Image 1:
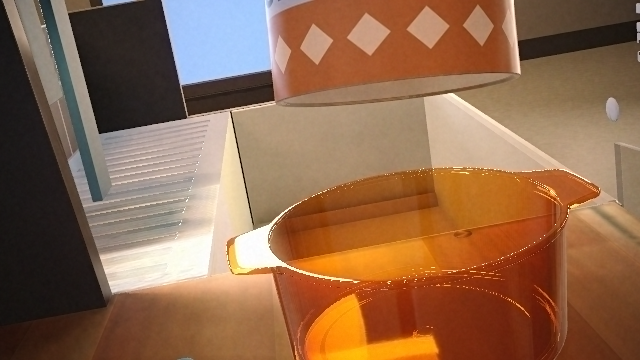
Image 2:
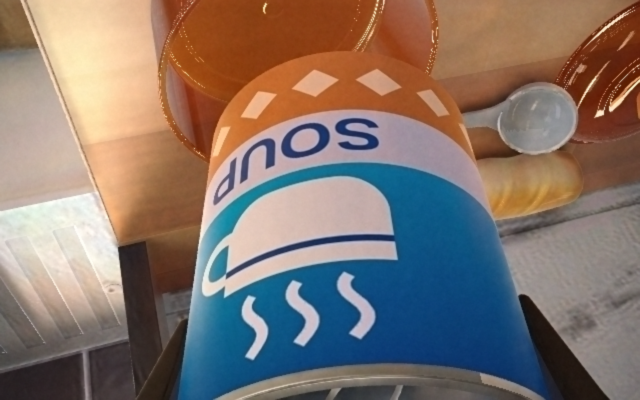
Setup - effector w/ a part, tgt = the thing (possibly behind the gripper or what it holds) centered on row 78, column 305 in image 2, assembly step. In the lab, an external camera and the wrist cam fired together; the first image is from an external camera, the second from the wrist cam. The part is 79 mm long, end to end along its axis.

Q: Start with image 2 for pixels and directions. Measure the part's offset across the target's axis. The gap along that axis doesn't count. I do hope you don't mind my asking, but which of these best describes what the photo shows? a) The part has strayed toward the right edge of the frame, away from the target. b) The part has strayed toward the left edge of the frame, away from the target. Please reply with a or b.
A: b
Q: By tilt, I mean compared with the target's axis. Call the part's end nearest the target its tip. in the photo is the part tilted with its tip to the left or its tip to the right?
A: right
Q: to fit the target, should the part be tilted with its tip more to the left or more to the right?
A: left
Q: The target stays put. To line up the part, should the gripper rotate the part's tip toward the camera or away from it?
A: Rotate the tip 9.1° toward the camera.
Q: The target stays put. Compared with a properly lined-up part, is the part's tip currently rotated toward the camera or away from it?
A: The tip is rotated 9.1° away from the camera.
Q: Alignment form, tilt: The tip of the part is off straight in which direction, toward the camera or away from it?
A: The tip is off straight by 9.1° away from the camera.
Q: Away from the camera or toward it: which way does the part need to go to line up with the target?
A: away
